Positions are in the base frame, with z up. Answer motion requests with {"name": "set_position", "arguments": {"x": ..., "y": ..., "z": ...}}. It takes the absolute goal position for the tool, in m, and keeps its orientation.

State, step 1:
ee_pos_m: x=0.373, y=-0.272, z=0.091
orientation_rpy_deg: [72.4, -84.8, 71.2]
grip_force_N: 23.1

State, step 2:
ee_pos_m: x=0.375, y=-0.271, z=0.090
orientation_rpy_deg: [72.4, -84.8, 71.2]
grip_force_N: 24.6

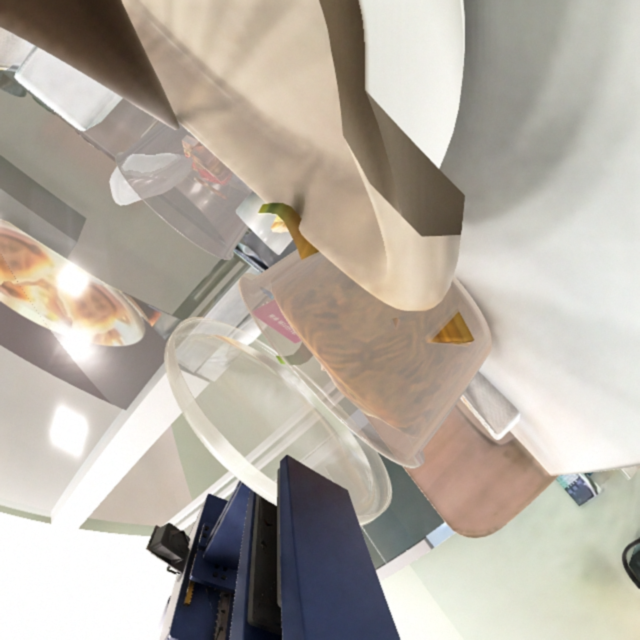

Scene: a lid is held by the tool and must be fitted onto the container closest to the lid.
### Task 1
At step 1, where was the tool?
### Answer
x=0.373, y=-0.272, z=0.091

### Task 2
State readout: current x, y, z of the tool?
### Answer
x=0.375, y=-0.271, z=0.090

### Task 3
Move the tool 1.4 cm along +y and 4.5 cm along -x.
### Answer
{"name": "set_position", "arguments": {"x": 0.330, "y": -0.257, "z": 0.090}}

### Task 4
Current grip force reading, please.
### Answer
24.6 N
